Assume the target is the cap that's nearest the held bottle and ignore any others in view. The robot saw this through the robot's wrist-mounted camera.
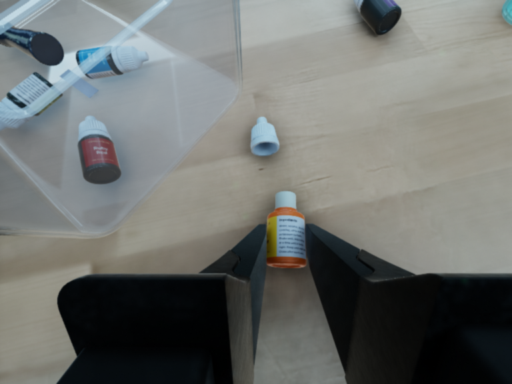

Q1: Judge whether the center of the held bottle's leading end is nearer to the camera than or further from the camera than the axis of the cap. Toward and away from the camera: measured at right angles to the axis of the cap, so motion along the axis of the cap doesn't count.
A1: Nearer
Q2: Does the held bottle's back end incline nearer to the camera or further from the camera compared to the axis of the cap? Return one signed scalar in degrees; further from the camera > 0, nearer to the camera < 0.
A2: -6.0
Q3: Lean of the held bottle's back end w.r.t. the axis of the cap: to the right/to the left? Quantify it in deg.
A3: 7.3° left
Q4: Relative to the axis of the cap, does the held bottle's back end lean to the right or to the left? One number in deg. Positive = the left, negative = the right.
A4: 7.3
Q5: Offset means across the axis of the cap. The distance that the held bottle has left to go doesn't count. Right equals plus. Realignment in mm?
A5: -7.8 mm
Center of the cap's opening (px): (265, 149)
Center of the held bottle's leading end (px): (285, 195)
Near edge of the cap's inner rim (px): (263, 142)
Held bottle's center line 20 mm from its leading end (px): (285, 232)
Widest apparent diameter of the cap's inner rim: 24 px
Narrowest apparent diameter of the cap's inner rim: 13 px
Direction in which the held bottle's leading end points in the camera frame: [0.05, -0.90, 0.43]
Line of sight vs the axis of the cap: 59.0°
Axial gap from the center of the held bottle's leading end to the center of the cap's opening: 0.0311 m
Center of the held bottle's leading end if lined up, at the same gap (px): (271, 198)
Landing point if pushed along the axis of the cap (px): (278, 145)
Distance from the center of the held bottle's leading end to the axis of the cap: 0.0081 m
